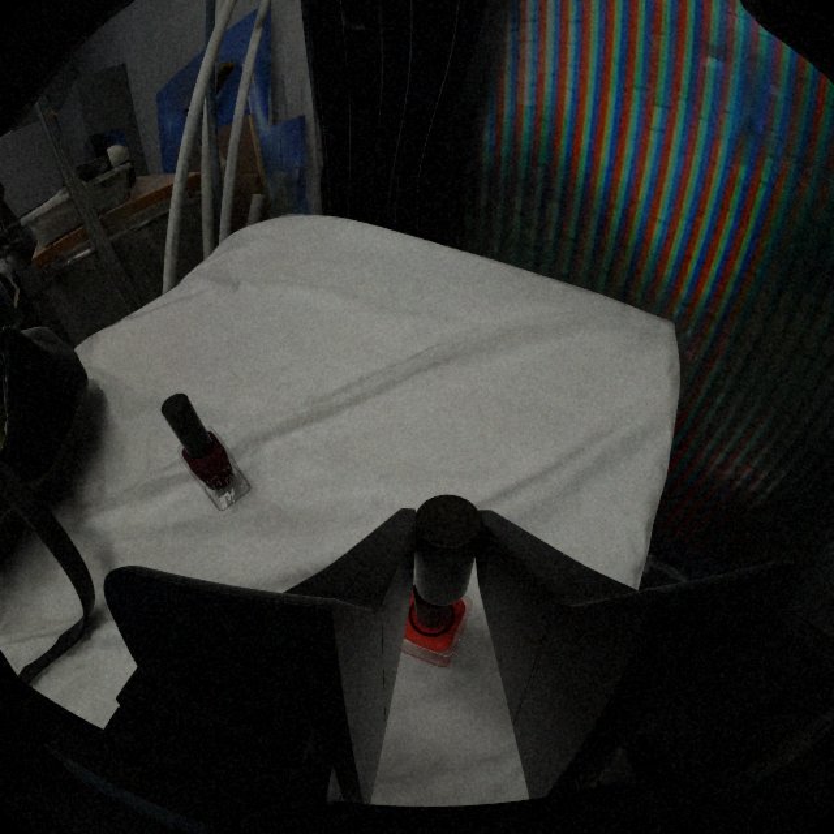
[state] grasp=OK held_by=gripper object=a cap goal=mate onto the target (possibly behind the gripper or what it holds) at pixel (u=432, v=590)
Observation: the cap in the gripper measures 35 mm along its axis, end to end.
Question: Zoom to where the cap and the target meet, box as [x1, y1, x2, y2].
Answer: [350, 500, 510, 660]
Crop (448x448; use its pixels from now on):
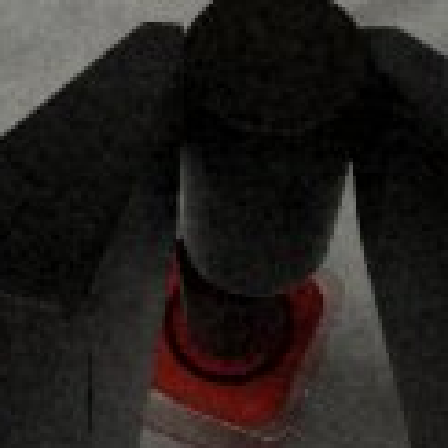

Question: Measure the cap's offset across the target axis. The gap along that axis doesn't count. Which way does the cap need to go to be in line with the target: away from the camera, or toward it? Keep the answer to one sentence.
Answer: It needs to go toward the camera.

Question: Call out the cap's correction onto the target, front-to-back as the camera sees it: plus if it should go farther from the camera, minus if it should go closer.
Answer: -2 mm

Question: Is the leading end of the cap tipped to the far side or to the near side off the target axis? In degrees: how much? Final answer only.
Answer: 7 degrees to the near side

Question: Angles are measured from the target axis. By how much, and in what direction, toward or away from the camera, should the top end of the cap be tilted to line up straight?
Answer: 7° toward the camera

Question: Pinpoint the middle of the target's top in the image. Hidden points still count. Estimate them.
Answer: (230, 254)

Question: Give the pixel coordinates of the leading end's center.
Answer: (257, 229)

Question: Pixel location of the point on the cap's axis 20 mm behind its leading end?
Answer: (267, 139)

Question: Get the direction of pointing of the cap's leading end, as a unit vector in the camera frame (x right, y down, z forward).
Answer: [0.00, 0.77, 0.63]

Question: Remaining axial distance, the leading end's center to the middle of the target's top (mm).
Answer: 4 mm

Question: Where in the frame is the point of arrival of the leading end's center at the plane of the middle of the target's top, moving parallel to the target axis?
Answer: (256, 240)

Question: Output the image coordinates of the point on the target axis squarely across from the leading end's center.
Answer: (230, 244)
